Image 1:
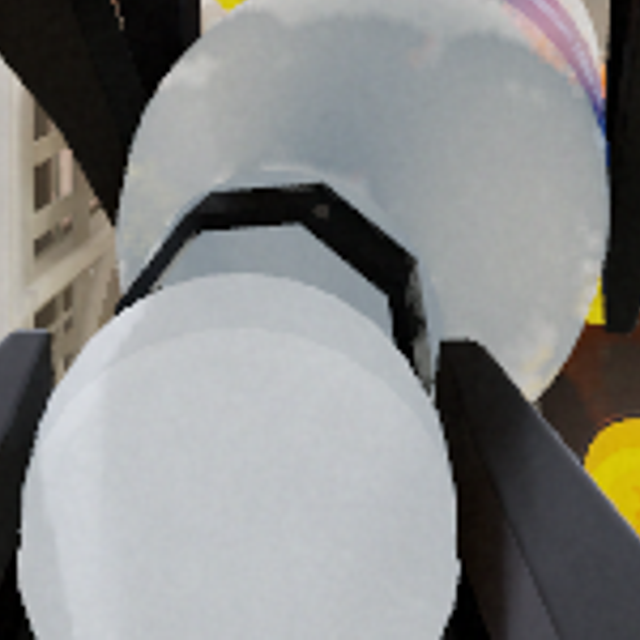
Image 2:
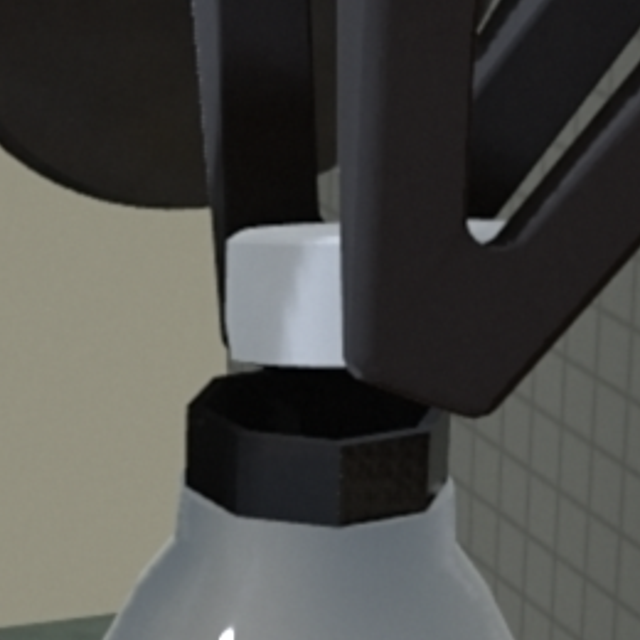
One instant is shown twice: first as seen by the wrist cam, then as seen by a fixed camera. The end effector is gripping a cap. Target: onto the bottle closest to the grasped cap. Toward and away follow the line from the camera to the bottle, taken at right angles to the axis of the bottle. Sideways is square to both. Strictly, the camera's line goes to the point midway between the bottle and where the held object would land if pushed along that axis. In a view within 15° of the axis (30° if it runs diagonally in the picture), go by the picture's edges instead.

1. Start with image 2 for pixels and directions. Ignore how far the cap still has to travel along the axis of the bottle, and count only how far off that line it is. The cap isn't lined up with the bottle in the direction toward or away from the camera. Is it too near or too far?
Too far

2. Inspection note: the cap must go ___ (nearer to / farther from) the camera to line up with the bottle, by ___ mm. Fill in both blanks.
Nearer to, 2 mm

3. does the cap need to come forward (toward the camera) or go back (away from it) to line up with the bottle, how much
forward, 2 mm

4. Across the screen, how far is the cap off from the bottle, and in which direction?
6 mm to the right

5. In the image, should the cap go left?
Yes

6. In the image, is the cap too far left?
No

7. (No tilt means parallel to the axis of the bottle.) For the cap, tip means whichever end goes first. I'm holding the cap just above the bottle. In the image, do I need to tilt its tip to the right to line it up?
No

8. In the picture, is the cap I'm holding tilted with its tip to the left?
No

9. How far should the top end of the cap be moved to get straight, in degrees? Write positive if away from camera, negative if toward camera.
-12°

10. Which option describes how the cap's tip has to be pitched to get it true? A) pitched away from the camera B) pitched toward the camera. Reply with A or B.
A

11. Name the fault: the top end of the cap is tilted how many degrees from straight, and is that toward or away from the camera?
12 degrees away from the camera
